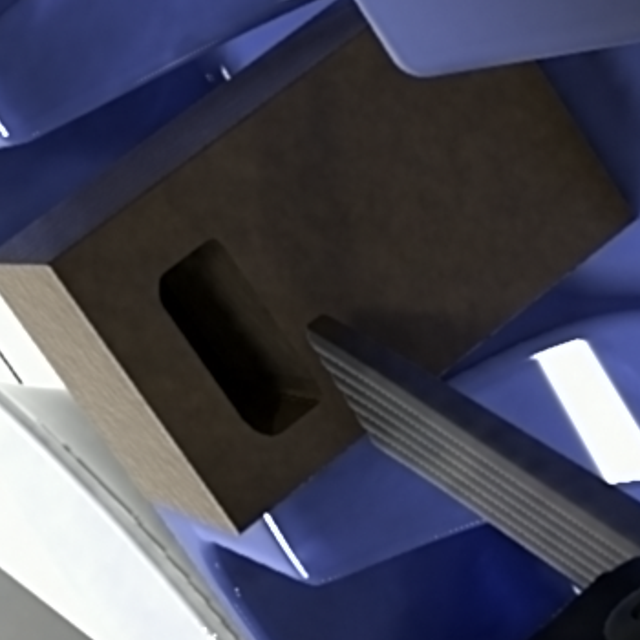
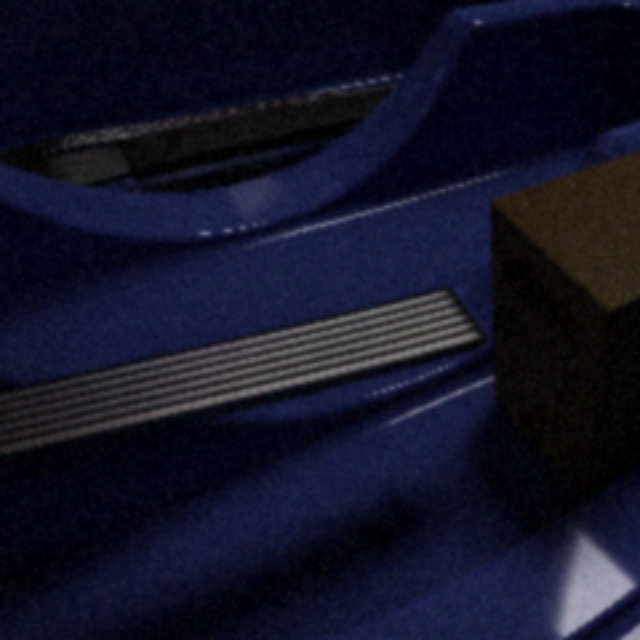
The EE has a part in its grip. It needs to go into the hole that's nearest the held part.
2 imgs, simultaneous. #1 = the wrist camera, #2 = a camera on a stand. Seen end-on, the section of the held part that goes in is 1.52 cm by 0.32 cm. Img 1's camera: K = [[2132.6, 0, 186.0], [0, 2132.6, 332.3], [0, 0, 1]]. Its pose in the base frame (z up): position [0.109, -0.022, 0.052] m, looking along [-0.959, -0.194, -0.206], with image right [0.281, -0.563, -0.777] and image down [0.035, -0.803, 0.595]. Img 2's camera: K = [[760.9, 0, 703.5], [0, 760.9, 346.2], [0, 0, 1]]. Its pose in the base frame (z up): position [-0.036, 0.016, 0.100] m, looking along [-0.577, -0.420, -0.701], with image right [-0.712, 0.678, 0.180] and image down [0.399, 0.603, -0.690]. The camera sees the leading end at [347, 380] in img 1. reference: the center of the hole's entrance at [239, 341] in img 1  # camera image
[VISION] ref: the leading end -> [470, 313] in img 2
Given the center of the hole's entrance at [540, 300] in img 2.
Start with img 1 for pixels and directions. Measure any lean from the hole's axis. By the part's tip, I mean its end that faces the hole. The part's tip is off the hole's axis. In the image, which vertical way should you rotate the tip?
Down
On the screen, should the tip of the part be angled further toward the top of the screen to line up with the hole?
No
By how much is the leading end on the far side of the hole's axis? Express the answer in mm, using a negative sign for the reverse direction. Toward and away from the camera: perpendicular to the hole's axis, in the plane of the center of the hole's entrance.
8.5
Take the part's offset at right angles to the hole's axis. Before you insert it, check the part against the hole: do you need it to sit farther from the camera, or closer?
Closer
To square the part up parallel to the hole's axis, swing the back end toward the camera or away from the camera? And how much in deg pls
Away, 1°
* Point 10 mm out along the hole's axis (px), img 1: [270, 345]
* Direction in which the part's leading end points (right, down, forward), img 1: [-0.24, -0.18, 0.96]
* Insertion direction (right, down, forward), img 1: [-0.28, -0.03, 0.96]
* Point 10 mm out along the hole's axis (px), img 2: [492, 320]
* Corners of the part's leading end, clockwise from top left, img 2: [451, 282], [490, 334], [489, 346], [450, 294]
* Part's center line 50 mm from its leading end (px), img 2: [142, 395]
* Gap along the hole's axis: 9.9 mm
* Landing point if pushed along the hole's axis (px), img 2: [516, 294]
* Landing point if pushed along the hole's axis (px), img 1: [313, 374]
